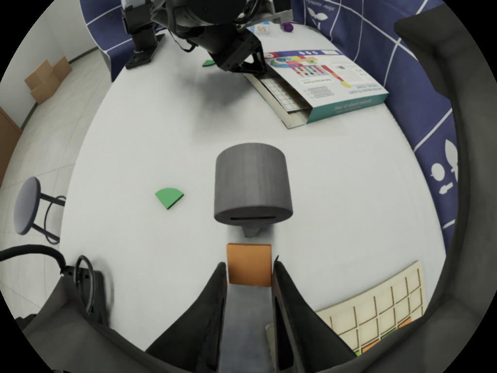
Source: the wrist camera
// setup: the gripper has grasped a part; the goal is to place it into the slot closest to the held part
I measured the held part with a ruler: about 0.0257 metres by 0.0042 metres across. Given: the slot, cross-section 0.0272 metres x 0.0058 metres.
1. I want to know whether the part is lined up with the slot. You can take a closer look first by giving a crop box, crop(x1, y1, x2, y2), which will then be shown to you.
crop(180, 180, 300, 300)
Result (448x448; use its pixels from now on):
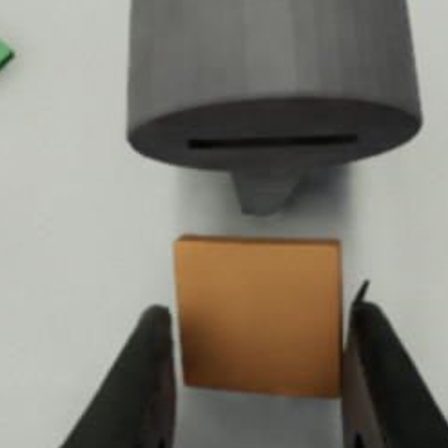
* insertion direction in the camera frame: [-0.04, -0.91, 0.41]
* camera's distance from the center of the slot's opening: 10.9 cm
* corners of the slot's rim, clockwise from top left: (186, 140), (364, 133), (358, 143), (189, 149)
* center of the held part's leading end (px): (255, 240)
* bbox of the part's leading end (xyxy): [171, 233, 342, 245]

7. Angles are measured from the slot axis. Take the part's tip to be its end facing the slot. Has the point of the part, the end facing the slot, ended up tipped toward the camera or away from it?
Toward the camera

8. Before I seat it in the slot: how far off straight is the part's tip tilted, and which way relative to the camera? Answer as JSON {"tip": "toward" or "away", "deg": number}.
{"tip": "toward", "deg": 22}
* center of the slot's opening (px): (275, 142)
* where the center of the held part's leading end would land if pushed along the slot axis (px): (251, 143)
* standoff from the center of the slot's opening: 15.3 mm

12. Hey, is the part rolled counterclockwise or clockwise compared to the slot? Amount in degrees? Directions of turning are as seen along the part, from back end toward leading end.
counterclockwise, 17 degrees
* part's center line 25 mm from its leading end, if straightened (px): (262, 403)

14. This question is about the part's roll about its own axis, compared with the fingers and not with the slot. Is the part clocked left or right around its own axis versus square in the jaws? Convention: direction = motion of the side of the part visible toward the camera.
left

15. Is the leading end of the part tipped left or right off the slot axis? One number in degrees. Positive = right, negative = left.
0

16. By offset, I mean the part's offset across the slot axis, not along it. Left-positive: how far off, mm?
3.7 mm
